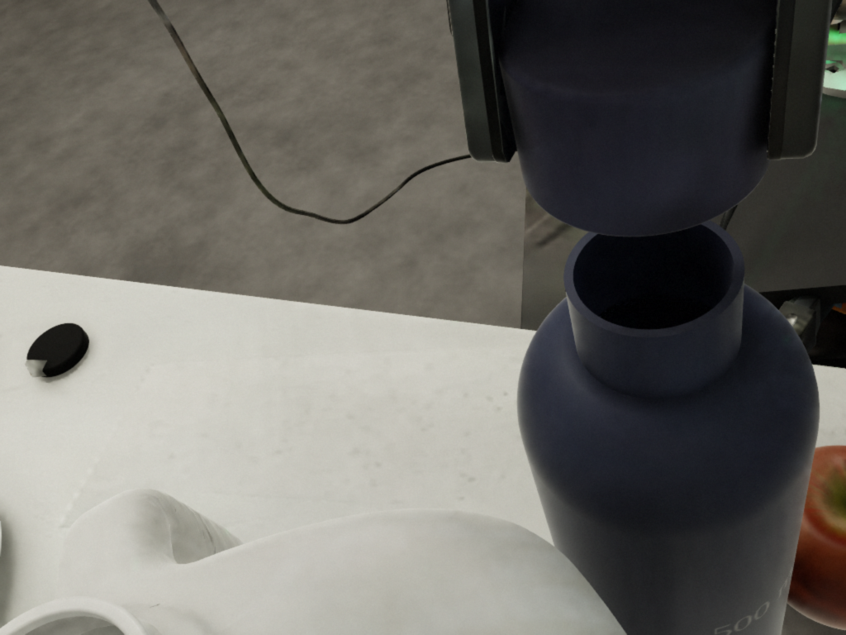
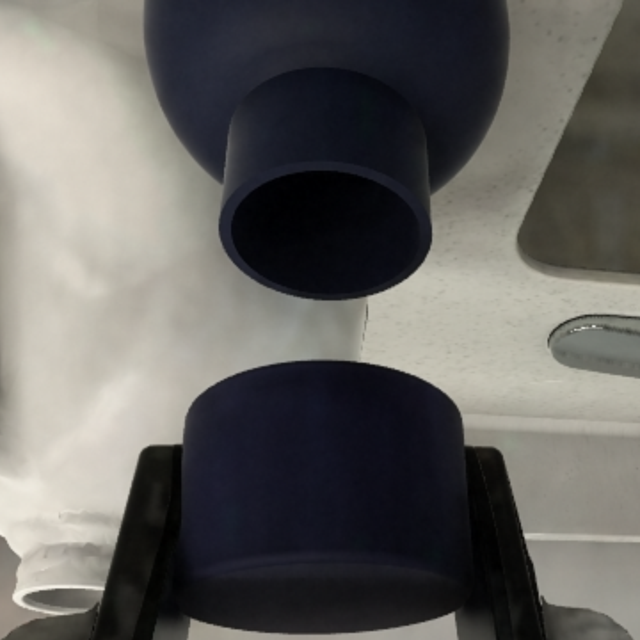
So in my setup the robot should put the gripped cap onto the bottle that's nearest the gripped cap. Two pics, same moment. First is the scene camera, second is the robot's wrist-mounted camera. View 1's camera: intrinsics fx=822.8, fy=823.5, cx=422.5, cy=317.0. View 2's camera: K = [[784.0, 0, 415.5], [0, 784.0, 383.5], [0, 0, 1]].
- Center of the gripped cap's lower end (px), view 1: (642, 153)
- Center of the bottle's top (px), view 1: (651, 269)
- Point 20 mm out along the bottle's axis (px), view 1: (646, 197)
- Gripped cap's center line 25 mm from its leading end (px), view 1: (634, 26)
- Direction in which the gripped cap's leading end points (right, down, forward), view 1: [0.25, 0.63, 0.73]
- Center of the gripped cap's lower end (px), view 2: (326, 426)
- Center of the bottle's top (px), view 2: (327, 238)
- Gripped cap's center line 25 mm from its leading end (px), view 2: (324, 586)
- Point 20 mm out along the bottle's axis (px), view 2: (325, 336)
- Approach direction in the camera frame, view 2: [-0.04, -0.87, 0.49]
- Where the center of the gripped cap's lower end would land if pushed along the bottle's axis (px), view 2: (329, 253)
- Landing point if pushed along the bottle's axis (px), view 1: (651, 283)

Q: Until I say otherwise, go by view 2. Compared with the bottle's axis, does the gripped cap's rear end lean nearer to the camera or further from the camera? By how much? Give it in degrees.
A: 0 degrees

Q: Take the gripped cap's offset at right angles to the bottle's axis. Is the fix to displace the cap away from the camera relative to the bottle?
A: No

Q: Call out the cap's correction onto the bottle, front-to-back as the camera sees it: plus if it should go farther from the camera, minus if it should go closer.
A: -4.1 mm

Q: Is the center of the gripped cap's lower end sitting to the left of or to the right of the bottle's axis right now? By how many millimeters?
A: Right, 0.5 mm

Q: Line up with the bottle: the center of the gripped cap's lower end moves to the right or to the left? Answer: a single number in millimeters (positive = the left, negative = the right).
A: 0.5

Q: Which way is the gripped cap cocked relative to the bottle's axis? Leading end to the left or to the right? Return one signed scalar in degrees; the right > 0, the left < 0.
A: 0

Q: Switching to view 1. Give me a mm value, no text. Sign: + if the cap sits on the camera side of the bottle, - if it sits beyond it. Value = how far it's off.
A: 4.1

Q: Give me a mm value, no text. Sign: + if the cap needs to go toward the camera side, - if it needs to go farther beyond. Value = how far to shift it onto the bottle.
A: -4.1
